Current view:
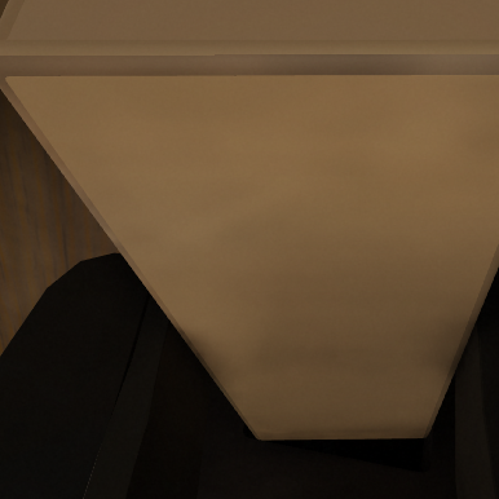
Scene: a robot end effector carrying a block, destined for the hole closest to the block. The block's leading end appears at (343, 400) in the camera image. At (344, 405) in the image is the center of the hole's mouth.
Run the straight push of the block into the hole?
No. Turn the block 11° clockwise, as seen from its rear end. Then push it straight in.
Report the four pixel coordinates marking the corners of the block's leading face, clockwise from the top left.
(262, 363), (424, 361), (428, 439), (256, 442)
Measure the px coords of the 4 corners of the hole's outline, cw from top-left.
(267, 343), (440, 376), (428, 473), (241, 436)
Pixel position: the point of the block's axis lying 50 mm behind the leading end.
(332, 285)
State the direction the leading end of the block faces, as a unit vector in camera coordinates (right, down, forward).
[-0.02, 0.52, 0.85]
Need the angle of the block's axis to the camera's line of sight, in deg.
14°
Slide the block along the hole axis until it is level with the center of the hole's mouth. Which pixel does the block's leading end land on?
(343, 402)
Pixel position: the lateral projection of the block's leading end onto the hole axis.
(344, 403)
